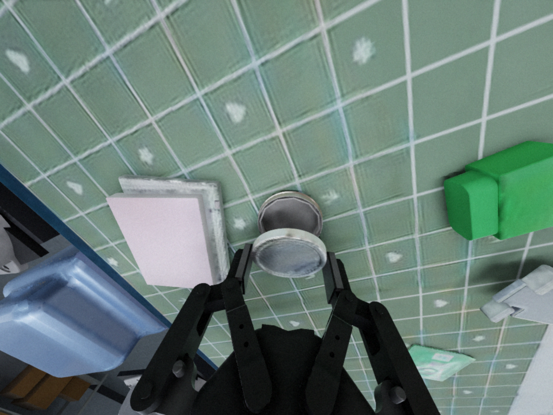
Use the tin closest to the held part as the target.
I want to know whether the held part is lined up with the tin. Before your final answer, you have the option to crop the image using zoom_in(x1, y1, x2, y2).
zoom_in(240, 180, 370, 310)
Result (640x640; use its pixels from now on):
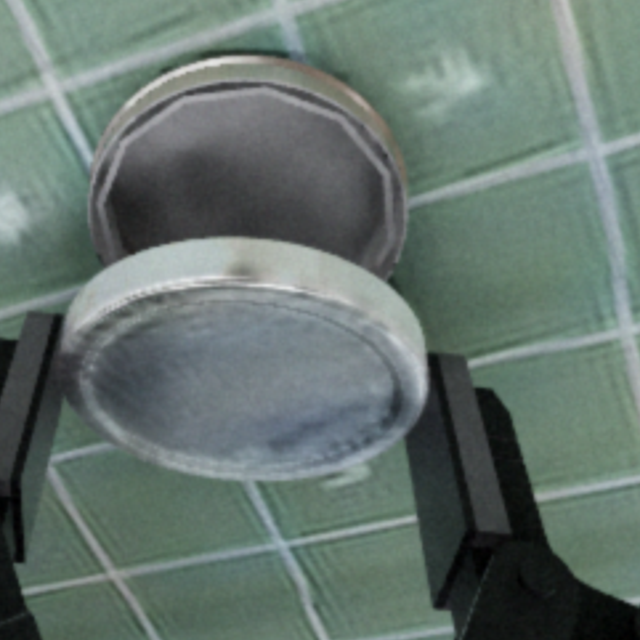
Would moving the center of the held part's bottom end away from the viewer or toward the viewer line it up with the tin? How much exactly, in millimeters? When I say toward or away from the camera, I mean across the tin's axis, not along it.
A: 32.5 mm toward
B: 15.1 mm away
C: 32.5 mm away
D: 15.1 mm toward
D
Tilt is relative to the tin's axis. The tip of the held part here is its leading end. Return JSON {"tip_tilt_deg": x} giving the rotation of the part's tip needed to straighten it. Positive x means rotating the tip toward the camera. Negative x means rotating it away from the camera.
{"tip_tilt_deg": -15}
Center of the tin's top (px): (245, 223)
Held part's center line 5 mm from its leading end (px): (239, 377)
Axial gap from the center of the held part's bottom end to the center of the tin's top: 21.1 mm
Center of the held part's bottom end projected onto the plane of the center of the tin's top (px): (243, 284)
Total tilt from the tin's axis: 15 deg
